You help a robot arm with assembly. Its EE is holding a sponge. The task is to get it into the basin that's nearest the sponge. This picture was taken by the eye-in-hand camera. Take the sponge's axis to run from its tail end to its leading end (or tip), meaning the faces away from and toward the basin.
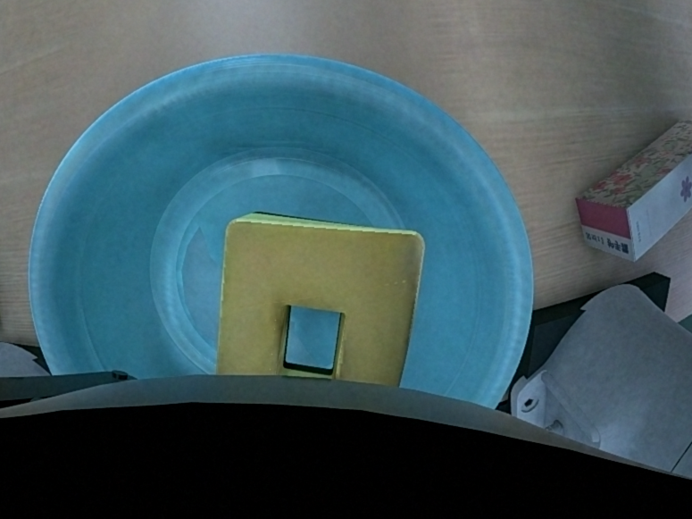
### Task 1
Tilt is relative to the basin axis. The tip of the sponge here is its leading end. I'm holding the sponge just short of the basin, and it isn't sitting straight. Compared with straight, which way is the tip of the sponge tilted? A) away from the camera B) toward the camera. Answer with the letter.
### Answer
A
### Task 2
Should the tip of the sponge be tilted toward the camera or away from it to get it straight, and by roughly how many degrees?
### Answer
Toward the camera, 6.4°
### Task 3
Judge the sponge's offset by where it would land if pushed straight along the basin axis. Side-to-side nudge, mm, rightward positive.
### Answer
-18.0 mm
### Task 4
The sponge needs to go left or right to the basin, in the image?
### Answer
Left
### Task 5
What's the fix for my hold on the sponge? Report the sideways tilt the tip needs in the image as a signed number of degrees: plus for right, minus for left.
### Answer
-6.5°
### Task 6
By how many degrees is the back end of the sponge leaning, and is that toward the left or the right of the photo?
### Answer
6.5°, toward the left.
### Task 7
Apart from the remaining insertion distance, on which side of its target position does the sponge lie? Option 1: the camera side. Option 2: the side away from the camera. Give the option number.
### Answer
1
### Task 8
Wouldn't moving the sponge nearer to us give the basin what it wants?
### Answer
No
